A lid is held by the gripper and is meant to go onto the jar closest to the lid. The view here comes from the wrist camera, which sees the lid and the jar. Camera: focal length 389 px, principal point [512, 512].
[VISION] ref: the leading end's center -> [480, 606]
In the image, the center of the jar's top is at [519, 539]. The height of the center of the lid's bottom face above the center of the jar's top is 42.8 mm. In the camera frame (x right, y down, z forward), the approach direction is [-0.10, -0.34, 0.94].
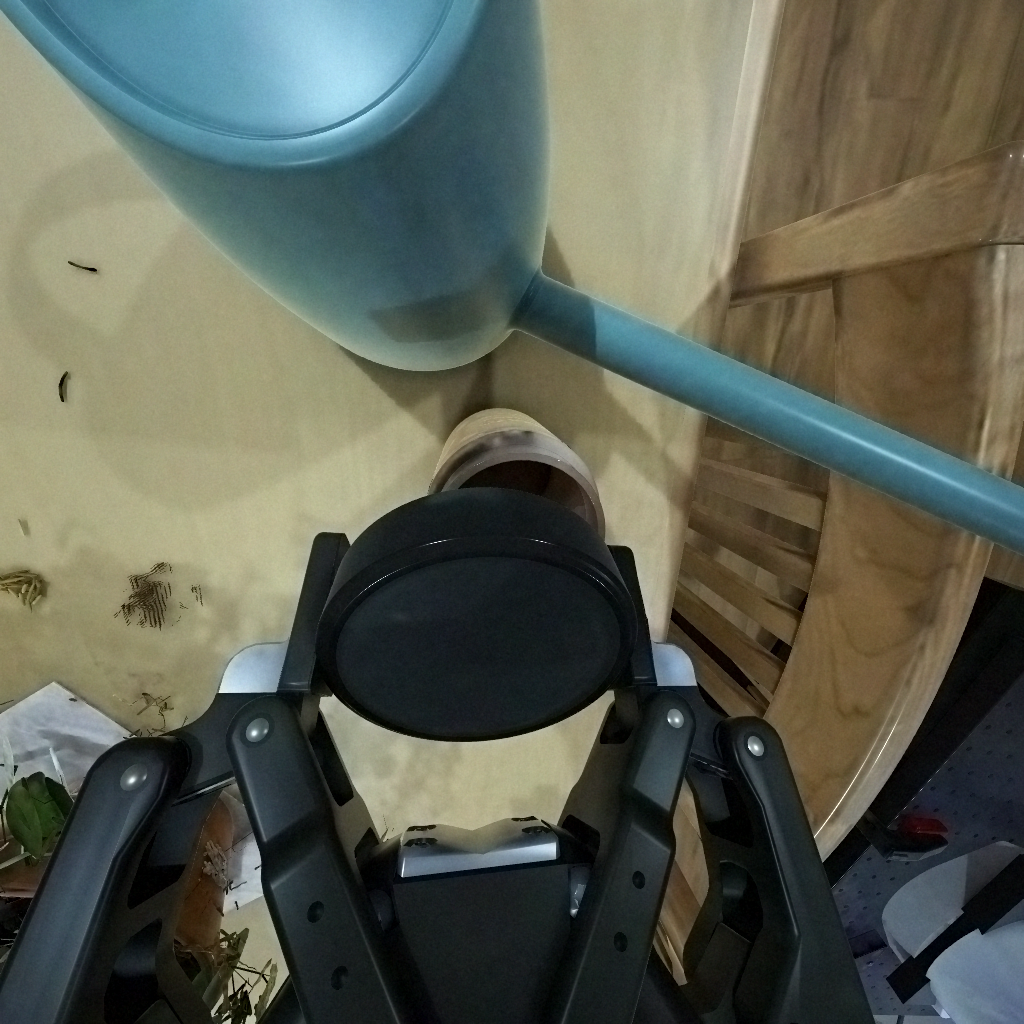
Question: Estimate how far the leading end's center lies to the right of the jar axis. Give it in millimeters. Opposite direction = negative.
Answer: -15.4

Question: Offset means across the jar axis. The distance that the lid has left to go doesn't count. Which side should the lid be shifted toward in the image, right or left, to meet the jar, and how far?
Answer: Right, 15.4 mm

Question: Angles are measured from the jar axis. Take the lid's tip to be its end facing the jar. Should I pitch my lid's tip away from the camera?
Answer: Yes.

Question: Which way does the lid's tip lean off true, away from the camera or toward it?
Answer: Toward

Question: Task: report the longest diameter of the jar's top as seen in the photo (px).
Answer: 177

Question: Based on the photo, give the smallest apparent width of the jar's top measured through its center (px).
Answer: 161

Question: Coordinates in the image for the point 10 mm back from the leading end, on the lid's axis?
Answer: [482, 636]

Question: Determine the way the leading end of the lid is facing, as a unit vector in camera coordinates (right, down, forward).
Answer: [-0.10, -0.55, 0.83]

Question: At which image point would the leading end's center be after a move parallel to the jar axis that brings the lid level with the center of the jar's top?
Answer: [478, 541]
